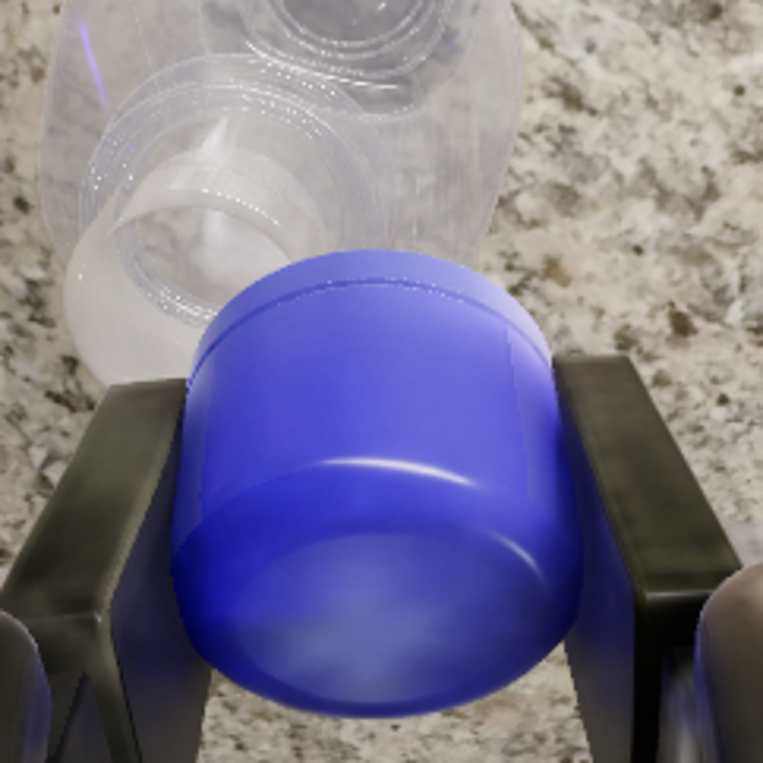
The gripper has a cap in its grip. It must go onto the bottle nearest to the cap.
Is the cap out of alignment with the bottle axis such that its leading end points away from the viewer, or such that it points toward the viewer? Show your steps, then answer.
Leading end at (371, 398)
20 mm back along its center line: (376, 588)
If it were straight, that would be at (355, 553)
The difference has a component of 32.6 px away from the viewer
At about 10.86 px/mm, that's 32.6 / 10.86 = 3.0 mm
Its back end leans asin(3.0 / 20) = 9° that way, so its leading end points toward the viewer
Answer: Toward
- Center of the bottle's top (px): (193, 315)
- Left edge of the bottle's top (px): (63, 281)
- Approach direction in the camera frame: [0.00, -0.54, 0.84]
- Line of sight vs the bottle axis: 31°
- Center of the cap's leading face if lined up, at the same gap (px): (169, 374)
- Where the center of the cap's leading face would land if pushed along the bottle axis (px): (378, 337)
